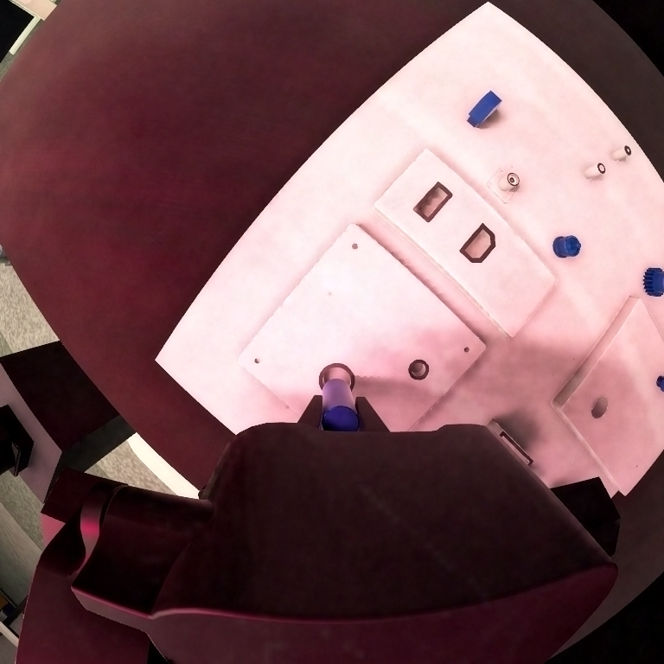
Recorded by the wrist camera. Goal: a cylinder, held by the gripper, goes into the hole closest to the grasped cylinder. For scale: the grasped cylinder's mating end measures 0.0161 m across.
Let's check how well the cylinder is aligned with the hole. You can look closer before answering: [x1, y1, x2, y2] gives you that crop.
[300, 350, 400, 450]
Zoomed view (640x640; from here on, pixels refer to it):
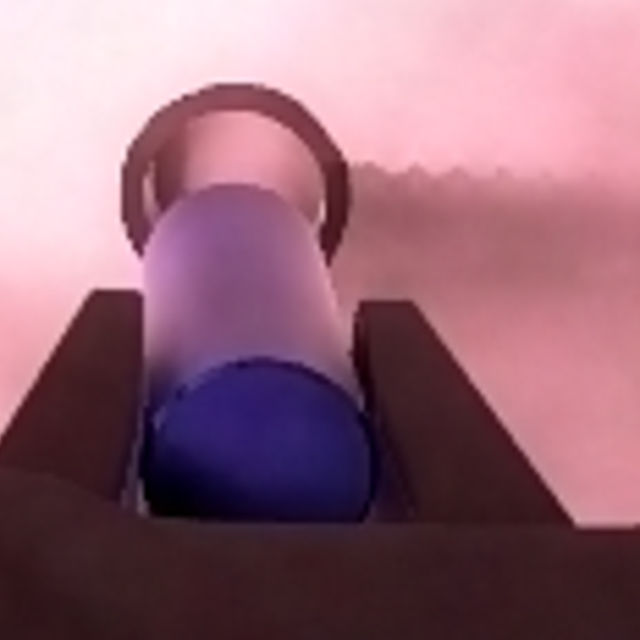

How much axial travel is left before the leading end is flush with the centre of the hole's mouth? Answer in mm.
12.1 mm

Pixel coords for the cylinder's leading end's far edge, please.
(216, 354)

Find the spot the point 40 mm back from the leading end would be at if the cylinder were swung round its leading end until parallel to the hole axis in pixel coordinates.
(197, 458)

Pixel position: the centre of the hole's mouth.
(234, 198)

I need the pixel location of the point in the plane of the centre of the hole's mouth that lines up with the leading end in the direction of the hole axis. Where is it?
(240, 225)

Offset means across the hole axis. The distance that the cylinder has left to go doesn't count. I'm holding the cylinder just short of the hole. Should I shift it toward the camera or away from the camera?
I should shift it toward the camera.

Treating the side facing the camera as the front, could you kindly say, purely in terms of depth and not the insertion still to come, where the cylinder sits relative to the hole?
Behind it

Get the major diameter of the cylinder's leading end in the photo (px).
180 px

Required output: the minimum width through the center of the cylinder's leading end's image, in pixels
173 px

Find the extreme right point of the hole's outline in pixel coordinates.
(324, 215)

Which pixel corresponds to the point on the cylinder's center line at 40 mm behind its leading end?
(251, 422)

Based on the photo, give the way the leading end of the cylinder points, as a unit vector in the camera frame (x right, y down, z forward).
[-0.02, -0.09, 1.00]

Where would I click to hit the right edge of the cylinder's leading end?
(320, 283)

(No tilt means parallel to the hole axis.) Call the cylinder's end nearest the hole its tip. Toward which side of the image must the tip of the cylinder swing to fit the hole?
Right

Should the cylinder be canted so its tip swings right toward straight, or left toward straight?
Right

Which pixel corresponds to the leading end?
(232, 269)

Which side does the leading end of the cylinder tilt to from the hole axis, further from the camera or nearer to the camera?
further

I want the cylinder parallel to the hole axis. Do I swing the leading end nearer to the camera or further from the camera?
nearer
